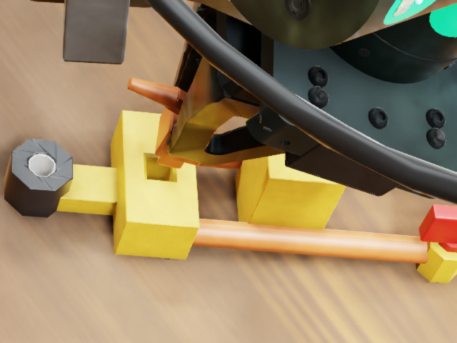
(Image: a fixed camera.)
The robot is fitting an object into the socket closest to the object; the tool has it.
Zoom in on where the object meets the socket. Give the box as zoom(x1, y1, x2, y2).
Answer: zoom(110, 110, 210, 210)
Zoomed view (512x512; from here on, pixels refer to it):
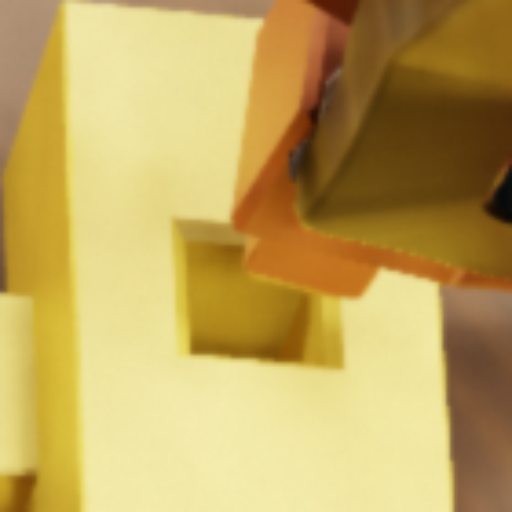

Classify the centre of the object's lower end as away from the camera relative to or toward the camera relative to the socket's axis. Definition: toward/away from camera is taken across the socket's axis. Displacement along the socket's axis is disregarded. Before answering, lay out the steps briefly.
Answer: Lower end at (297, 250), socket at (257, 294)
Gap along the axis ≈ 4.1 mm
Pushed straight in, it lands at (283, 286)
Its miss has a component of 16.2 px away from the camera
Scale that way ≈ 12.57 px/mm
Offset = 16.2 / 12.57 = 1.3 mm
Answer: Away

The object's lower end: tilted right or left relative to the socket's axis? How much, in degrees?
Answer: Left, 6°

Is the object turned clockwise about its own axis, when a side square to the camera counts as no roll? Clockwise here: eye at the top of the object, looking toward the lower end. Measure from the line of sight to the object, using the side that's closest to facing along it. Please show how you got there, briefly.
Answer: Across its lower end, its midline runs from (246, 237) to (348, 262)
Square to the camera, that would run from (252, 221) to (342, 279)
So it's rolled about 22° counterclockwise
Answer: No

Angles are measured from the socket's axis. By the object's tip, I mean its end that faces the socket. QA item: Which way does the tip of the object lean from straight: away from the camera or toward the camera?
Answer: The tip leans 7° away from the camera.

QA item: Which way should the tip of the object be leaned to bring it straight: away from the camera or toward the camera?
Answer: The tip should be leaned 7° toward the camera.
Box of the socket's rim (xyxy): [180, 225, 335, 363]
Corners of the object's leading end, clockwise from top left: (252, 190), (354, 216), (342, 309), (239, 284)
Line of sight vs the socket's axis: 37°
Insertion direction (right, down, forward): [-0.24, 0.56, 0.79]
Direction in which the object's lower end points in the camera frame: [-0.31, 0.43, 0.85]
